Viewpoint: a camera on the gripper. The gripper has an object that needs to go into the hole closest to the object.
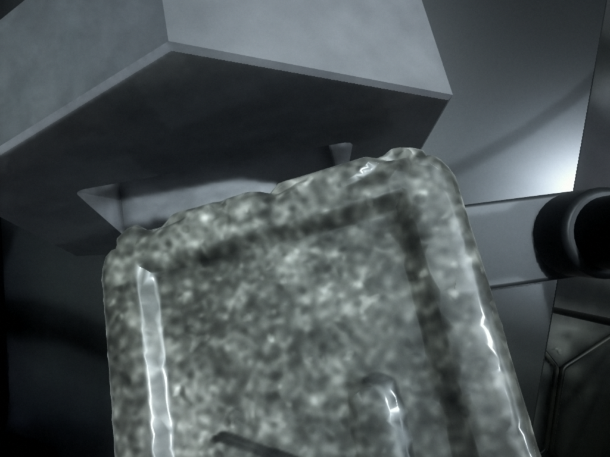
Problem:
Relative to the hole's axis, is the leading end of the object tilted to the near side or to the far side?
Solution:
far side

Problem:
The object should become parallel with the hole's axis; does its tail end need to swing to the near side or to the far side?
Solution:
far side

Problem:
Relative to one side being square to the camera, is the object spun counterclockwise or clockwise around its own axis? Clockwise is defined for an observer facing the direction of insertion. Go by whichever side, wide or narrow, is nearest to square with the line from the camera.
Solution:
counterclockwise

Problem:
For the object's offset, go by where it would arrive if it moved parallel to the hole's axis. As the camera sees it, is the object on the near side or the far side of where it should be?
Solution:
the near side

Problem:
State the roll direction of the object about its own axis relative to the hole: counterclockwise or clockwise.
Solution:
counterclockwise
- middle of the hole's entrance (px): [226, 193]
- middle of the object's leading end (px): [282, 207]
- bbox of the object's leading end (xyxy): [110, 129, 420, 258]
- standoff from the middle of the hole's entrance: 12.4 mm
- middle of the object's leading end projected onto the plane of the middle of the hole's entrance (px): [268, 139]
